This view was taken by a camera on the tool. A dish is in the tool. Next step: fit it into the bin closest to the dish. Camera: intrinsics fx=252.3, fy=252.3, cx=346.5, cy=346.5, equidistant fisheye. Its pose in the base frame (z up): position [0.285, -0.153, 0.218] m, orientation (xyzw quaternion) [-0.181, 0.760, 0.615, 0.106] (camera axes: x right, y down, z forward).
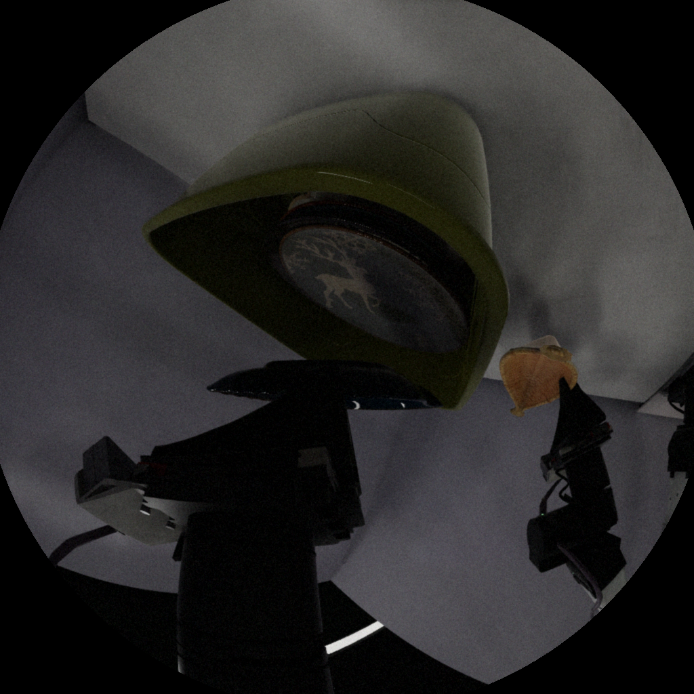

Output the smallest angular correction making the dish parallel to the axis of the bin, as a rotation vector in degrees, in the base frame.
[-6, 20, 0]
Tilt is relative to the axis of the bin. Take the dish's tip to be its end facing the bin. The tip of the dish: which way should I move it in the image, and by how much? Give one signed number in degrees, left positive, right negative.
-20.1°
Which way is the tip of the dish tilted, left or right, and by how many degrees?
Left, 20.1 degrees
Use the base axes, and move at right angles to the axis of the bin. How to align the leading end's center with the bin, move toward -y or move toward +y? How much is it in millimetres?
Unclear from this view: probably between 11 mm +y and 32 mm +y. A closer look or another angle would help.
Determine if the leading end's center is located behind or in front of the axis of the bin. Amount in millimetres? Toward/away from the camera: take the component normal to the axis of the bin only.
Hard to tell from this view: probably between 25 mm in front and 4 mm in front. I'd look again from closer, or from another side.
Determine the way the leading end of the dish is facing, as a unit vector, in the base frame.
[0.34, 0.10, -0.94]
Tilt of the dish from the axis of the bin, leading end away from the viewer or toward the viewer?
Away
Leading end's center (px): (343, 371)
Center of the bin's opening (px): (334, 347)
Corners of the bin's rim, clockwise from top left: (135, 236), (525, 188), (454, 412), (313, 364)
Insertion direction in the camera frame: [0.38, -0.90, 0.22]
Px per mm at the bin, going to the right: 1.0
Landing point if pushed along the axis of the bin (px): (351, 352)
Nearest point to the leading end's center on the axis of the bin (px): (325, 366)
